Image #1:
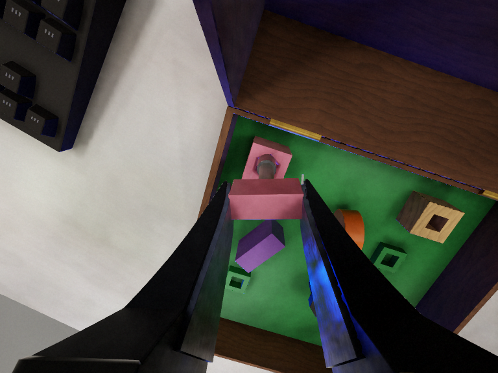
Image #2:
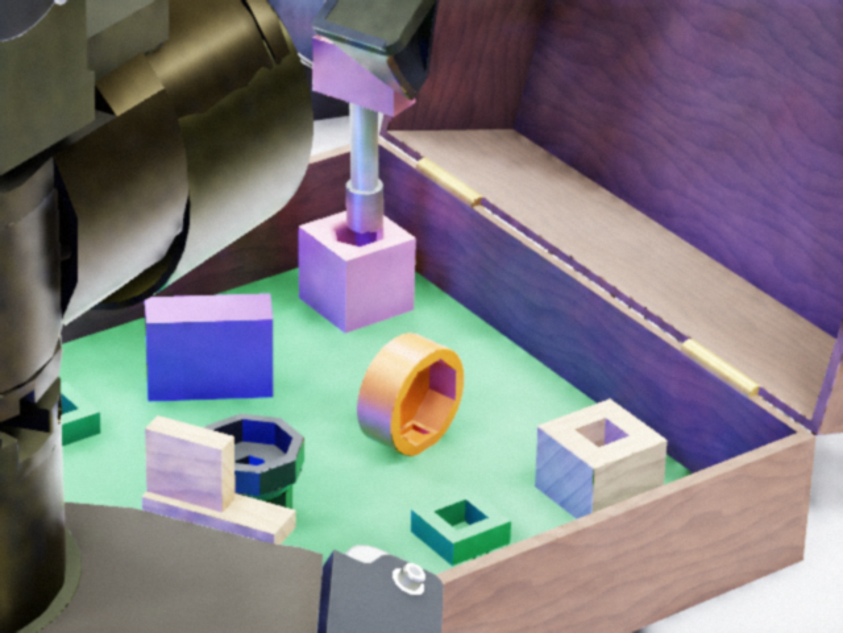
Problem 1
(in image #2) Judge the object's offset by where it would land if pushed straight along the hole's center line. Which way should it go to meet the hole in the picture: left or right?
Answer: Left
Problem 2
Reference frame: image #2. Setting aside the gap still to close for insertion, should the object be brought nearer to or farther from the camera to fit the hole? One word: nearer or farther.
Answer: nearer
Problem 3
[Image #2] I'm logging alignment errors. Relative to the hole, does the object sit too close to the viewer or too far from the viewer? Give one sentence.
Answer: It sits too far from the viewer.
